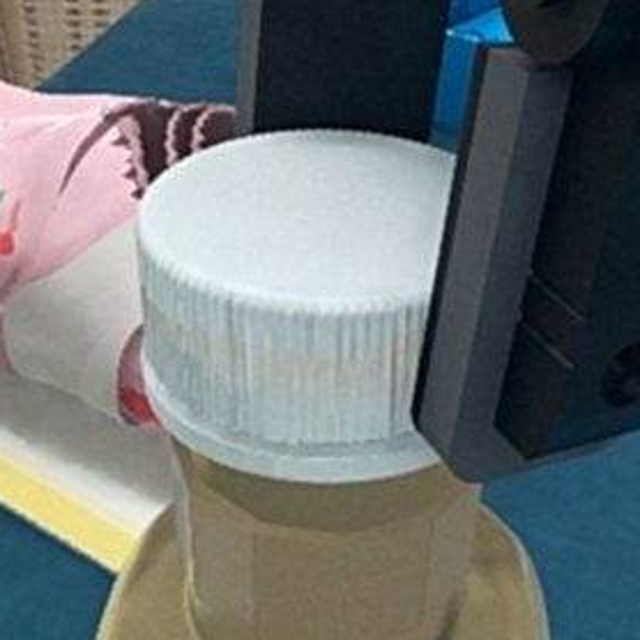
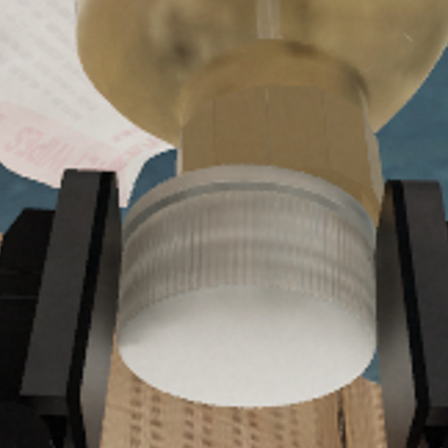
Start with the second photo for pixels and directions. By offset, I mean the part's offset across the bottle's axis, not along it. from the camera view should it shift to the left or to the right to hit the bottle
to the right
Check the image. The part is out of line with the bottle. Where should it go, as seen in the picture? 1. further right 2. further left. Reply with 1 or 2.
1
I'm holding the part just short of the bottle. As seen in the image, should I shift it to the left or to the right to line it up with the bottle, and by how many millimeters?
To the right, 5.1 mm
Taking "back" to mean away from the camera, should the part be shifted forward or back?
back
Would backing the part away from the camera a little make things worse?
No
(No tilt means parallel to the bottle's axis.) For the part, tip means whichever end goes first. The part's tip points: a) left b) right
b
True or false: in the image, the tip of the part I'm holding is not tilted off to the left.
True
